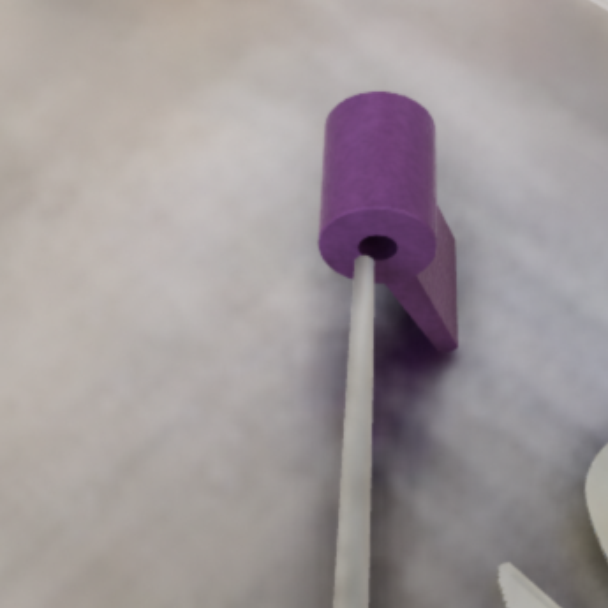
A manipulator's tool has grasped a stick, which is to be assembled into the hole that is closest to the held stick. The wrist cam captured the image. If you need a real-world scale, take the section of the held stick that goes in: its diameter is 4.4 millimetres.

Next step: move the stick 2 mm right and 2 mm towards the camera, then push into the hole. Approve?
No. Swing the stick's back end 5° towards the camera, pivoting on its leading end. Then make that move, and guide it straight in.
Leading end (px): (364, 258)
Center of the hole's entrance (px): (377, 247)
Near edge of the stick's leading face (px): (364, 253)
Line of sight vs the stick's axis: 56°
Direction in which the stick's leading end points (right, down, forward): [-0.02, -0.86, 0.51]
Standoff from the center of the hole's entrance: 1 mm
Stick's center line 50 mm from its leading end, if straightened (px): (357, 509)
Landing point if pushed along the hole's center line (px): (364, 253)
